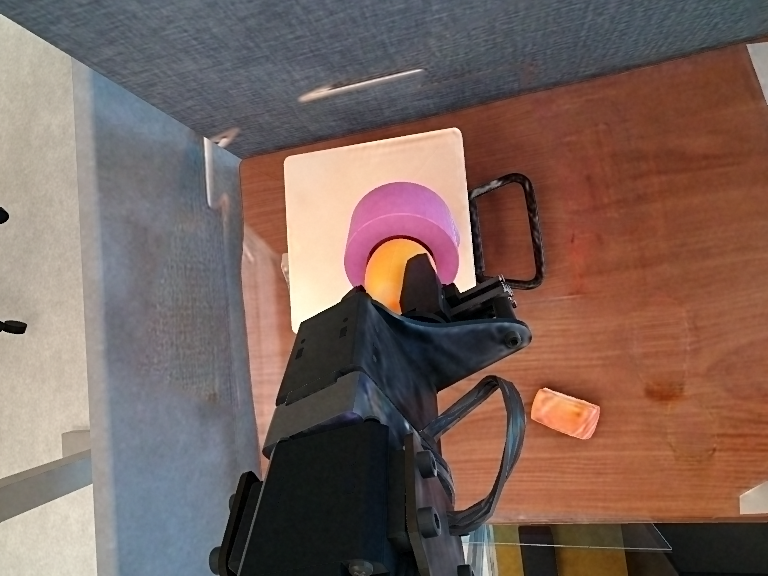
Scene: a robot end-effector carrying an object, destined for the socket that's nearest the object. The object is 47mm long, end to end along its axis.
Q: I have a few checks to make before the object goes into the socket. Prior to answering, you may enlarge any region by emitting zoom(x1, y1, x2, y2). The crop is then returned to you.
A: zoom(290, 180, 500, 390)
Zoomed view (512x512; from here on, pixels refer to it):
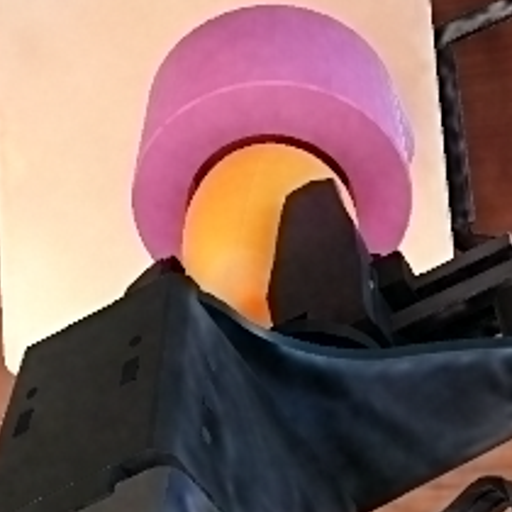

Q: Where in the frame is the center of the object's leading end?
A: (274, 224)

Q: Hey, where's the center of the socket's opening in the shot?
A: (271, 207)

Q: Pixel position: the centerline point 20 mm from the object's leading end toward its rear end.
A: (261, 252)

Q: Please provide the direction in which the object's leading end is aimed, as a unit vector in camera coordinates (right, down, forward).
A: [0.17, -0.32, 0.93]

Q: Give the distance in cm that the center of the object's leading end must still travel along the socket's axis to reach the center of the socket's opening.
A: 0.63 cm

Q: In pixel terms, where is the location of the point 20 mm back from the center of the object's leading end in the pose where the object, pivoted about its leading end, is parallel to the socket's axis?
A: (274, 281)

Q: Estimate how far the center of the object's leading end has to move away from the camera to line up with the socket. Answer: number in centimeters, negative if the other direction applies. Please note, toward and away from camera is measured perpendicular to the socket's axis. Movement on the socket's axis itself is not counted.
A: -0.01

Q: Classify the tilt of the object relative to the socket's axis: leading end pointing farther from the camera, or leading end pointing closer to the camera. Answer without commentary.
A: Farther

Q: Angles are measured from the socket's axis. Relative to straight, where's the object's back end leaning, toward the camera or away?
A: It's leaning toward the camera.

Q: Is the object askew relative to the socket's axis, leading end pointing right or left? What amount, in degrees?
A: 8 deg right

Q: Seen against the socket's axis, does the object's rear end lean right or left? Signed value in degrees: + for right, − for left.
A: -8

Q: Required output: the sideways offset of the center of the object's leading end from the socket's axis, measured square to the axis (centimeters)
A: 0.07
